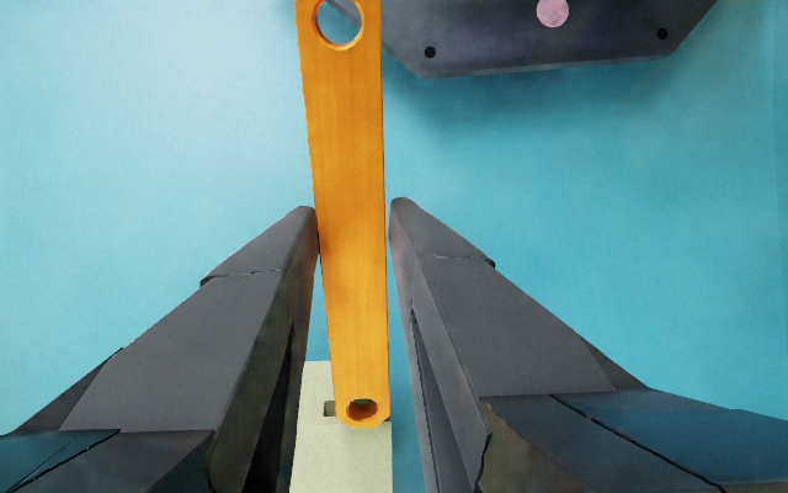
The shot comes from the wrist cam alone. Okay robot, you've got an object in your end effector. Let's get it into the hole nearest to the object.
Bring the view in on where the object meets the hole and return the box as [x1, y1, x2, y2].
[240, 233, 500, 493]
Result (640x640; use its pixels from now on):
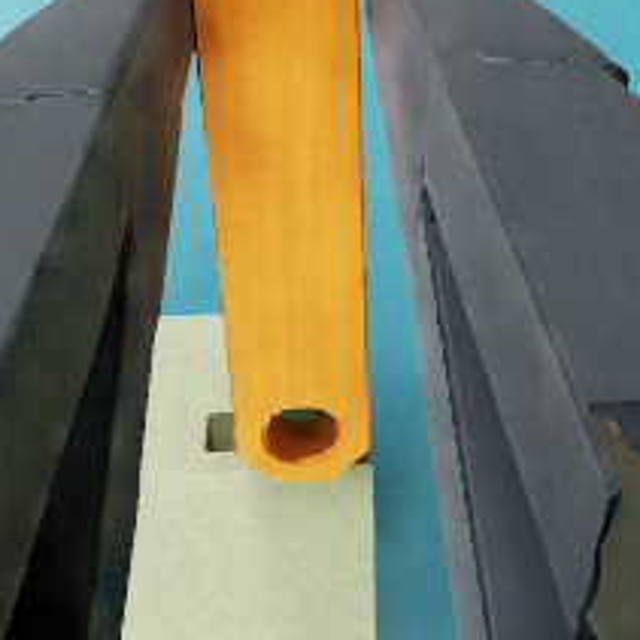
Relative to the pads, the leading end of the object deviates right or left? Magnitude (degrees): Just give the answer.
Right, 2°
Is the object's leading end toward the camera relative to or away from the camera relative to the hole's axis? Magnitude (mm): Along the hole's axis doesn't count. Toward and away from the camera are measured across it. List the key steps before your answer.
Leading end at x=305, y=459, hole at x=269, y=429
Gap along the axis ≈ 2.1 mm
Pushed straight in, it lands at x=305, y=475
Its miss has a component of 48.4 px toward the camera
Scale that way ≈ 6.17 px/mm
Offset = 48.4 / 6.17 = 7.8 mm
Answer: Toward, 7.8 mm
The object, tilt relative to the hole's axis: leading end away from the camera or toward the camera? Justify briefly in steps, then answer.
If it were straight, the object would be seen about 48° from end-on
It's seen about 41° from end-on
Its tail end leans 48 - 41 = 7° toward the camera, so its leading end points away from the camera
Answer: Away
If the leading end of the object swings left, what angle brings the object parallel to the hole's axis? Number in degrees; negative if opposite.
1
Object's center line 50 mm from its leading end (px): x=280, y=66
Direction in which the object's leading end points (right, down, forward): [0.01, 0.88, 0.48]
